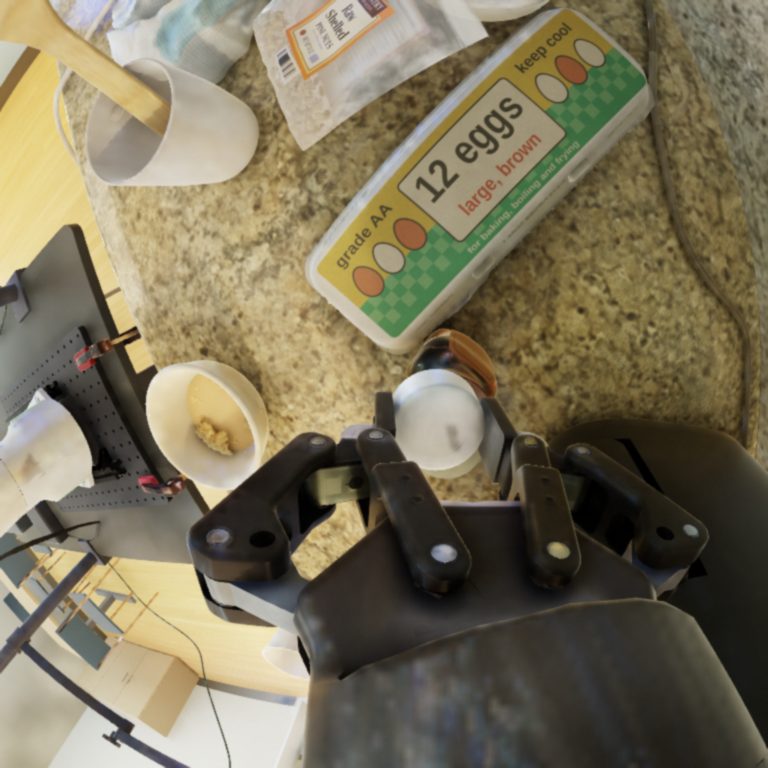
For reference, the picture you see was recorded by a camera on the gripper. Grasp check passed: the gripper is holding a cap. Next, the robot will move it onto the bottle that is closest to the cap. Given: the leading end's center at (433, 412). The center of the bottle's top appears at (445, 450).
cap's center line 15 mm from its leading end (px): (438, 425)
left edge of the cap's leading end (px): (388, 409)
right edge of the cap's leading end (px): (477, 415)
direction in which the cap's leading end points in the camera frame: [0.00, -0.29, 0.96]
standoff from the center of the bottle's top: 6.3 mm
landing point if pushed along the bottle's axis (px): (434, 406)
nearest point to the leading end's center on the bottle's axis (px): (444, 457)

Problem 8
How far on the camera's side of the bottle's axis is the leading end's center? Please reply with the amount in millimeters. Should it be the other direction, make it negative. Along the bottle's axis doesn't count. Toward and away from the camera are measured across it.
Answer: 23.0

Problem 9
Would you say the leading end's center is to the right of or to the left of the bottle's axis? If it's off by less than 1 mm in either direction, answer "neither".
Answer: left

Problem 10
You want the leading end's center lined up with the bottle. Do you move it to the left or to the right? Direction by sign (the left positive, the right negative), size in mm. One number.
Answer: -7.6

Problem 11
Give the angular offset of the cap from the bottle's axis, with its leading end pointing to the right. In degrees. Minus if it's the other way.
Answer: -10

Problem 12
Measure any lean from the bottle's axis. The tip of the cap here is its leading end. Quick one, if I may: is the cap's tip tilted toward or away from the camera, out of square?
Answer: Away

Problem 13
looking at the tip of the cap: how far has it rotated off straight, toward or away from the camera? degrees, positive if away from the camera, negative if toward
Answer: +7°
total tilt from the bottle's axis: 12°
